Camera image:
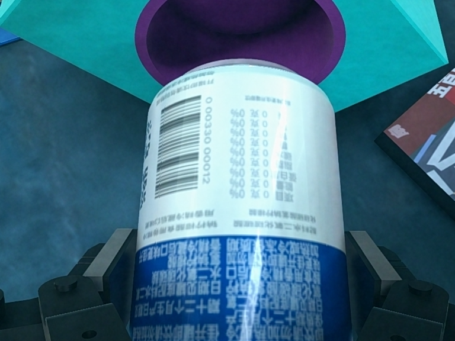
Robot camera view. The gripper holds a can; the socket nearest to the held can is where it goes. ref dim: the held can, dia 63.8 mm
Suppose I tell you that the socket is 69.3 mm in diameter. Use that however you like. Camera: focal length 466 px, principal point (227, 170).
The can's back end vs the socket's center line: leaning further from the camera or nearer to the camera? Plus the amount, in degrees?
further, 4°
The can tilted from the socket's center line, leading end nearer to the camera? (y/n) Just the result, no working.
yes
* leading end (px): (240, 98)
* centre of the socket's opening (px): (239, 50)
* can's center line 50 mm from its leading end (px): (240, 235)
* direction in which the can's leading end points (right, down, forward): [0.01, -0.93, 0.37]
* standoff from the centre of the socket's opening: 21 mm
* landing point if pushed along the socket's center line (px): (240, 51)
